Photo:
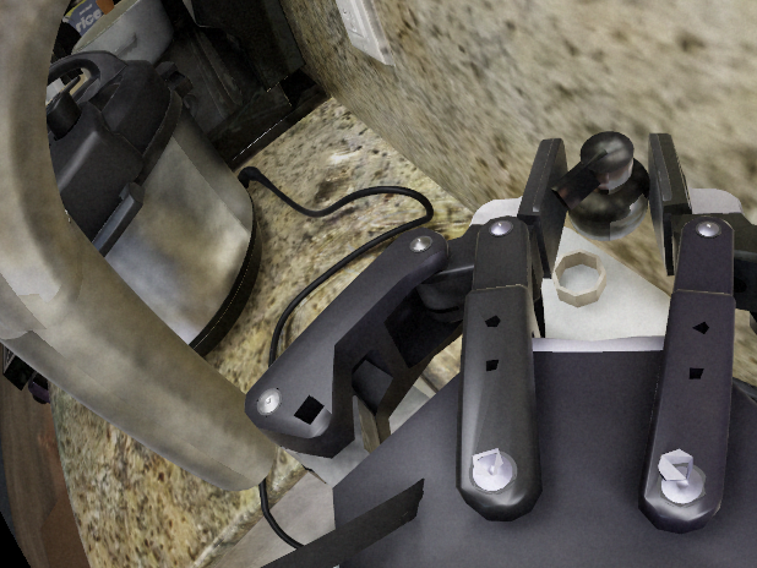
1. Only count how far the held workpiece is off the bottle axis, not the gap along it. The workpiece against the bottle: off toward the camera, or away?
away

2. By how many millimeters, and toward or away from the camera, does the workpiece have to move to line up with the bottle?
5.6 mm toward the camera.

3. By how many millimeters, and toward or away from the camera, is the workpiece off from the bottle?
5.6 mm away from the camera.

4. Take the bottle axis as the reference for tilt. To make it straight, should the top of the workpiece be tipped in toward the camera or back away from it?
It should be tipped 10 degrees back away from the camera.

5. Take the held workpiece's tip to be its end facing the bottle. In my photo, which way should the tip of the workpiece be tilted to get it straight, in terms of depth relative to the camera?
Toward the camera

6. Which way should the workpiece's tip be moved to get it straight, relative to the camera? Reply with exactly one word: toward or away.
toward

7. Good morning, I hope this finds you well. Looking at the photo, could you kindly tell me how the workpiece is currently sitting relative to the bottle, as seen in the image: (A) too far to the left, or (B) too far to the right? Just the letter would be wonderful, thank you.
B

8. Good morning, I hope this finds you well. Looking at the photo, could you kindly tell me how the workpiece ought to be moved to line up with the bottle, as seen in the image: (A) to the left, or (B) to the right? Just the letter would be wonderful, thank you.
A
